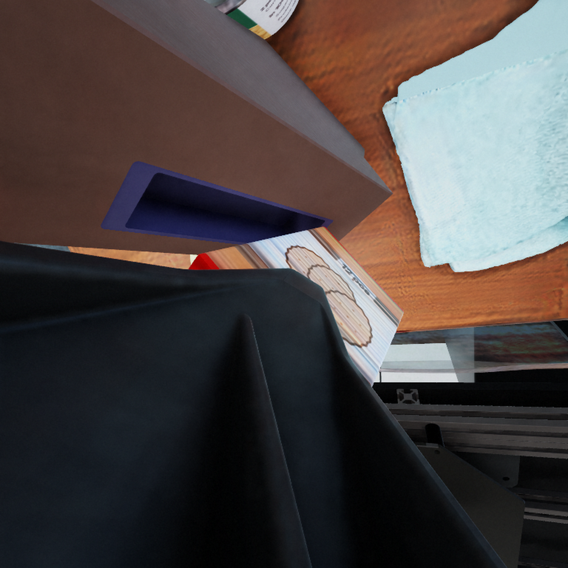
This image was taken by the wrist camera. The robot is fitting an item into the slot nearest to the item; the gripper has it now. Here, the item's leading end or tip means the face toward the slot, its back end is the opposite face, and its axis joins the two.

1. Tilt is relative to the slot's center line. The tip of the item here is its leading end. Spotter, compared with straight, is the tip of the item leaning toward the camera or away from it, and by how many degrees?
Toward the camera, 11°

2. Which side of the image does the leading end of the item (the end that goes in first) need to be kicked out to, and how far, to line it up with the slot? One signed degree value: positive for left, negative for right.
-11°

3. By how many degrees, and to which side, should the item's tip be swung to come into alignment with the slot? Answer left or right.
11 degrees, right

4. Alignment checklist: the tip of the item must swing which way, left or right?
right
